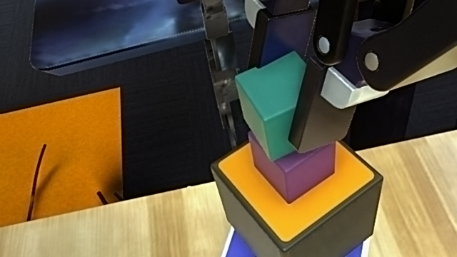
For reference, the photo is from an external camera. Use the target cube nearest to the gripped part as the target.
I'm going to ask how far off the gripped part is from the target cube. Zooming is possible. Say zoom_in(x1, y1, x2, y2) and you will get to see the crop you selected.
zoom_in(190, 60, 370, 240)
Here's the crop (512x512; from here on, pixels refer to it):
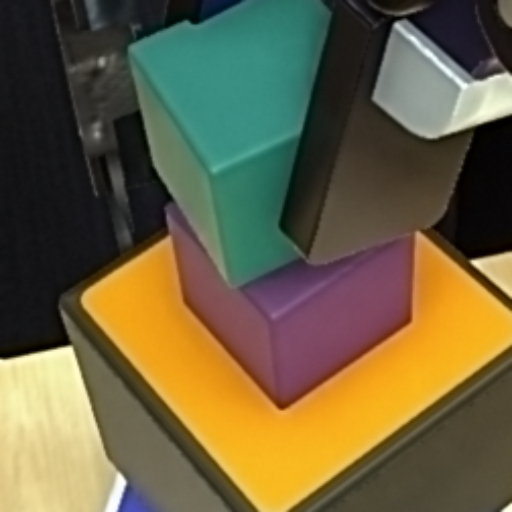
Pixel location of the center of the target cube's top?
(288,212)
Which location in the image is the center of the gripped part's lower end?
(271,189)
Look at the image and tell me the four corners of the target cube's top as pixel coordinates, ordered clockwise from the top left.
(160,203), (303,114), (421,221), (271,321)
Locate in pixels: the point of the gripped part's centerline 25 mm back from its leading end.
(255,66)
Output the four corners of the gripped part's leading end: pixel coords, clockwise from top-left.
(152,166), (307,96), (398,214), (231,292)
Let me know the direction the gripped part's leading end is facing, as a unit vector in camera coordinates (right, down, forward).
[0.17, 0.61, 0.77]
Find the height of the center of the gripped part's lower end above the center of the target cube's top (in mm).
1 mm
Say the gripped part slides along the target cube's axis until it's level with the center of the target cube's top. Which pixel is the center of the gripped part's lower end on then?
(272,195)
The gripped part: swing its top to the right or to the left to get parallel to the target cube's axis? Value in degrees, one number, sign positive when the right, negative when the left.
1
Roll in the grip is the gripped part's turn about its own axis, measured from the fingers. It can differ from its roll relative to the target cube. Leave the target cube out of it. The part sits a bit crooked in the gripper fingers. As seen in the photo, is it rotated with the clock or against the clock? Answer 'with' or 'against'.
with
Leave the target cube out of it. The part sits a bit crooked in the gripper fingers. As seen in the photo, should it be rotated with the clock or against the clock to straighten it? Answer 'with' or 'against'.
against
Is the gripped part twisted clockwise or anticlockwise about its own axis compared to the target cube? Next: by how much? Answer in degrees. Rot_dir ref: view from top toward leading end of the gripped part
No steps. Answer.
clockwise, 10 degrees
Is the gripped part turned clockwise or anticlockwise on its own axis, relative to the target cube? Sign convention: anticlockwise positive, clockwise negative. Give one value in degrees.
-10
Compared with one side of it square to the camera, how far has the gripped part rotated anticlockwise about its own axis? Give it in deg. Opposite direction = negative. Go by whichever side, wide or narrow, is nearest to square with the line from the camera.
22
